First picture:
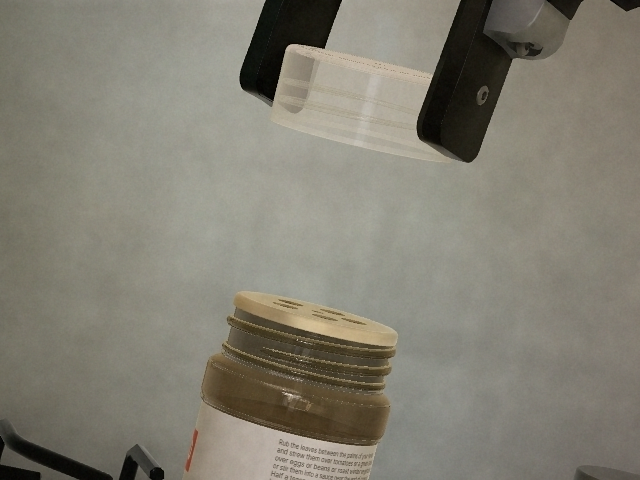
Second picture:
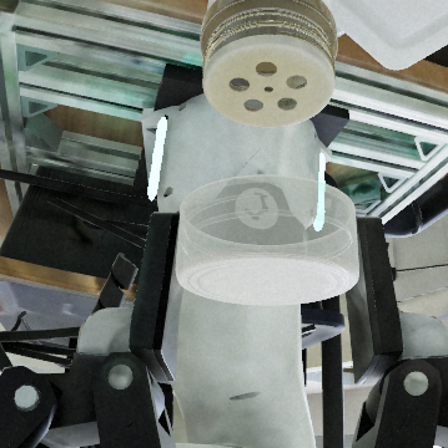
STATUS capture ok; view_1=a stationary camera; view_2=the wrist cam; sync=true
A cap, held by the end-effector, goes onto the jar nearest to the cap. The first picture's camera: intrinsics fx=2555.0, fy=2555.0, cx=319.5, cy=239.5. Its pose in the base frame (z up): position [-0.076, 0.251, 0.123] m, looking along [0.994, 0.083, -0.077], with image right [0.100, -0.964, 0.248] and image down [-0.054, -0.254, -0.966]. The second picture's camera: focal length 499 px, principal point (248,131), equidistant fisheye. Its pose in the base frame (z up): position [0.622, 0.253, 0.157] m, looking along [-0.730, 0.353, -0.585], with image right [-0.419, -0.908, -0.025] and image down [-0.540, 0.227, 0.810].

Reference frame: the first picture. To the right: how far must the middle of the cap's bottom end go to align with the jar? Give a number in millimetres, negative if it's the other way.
0

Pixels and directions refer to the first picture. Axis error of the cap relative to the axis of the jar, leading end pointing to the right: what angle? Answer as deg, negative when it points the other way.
1

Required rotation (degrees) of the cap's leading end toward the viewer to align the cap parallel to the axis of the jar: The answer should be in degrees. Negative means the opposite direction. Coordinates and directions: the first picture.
2

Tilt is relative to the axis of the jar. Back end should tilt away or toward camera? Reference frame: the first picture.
away
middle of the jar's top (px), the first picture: (317,311)
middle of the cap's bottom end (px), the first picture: (360,140)
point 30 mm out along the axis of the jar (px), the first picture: (349,187)
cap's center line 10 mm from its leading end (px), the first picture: (370,98)
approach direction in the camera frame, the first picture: [-0.25, 0.97, 0.08]
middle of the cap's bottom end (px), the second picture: (267,215)
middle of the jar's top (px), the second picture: (268,90)
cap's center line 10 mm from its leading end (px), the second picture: (267,253)
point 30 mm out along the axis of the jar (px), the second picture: (268,177)
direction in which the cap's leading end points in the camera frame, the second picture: [0.03, -0.84, 0.55]
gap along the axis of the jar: 41 mm
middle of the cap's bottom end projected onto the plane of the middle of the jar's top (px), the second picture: (267,90)
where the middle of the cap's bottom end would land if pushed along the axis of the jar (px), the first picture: (316,311)

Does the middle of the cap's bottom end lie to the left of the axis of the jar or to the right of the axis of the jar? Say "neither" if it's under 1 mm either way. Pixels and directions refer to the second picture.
neither
